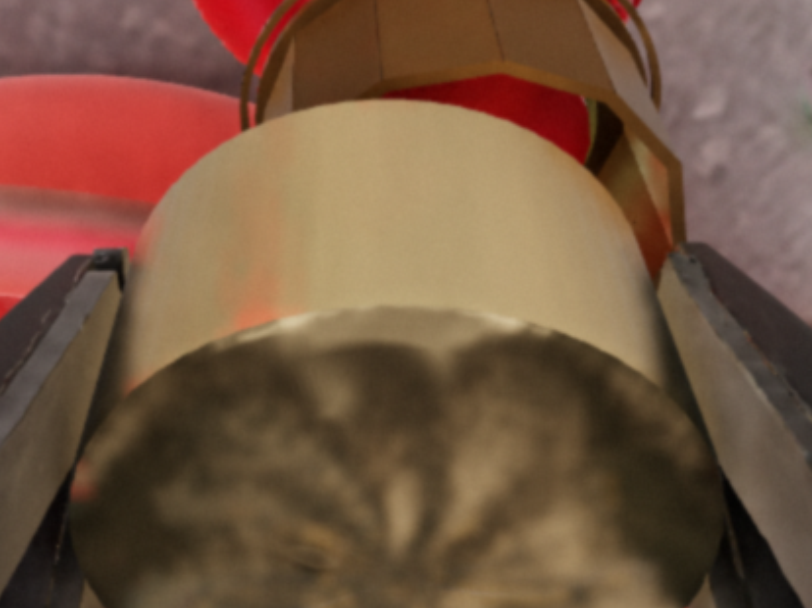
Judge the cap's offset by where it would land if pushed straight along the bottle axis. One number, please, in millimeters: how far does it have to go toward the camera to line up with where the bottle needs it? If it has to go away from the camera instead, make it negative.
+1.2 mm
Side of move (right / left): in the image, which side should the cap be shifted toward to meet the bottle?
Right
